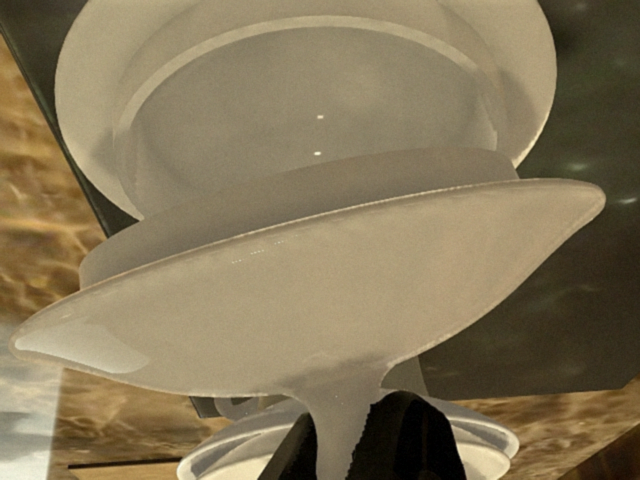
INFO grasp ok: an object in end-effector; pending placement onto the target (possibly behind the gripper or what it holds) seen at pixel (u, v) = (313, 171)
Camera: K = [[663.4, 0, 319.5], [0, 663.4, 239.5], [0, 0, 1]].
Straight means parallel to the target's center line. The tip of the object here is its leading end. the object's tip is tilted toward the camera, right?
yes
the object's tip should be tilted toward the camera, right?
no
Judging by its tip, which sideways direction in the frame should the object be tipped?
Right
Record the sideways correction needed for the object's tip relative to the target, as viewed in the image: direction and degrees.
Right, 9°
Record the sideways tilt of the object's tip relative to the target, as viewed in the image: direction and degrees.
Left, 9°
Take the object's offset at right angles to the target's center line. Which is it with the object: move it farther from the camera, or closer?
Move it farther from the camera, 4 mm.
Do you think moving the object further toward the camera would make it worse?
Yes
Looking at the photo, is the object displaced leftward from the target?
Yes
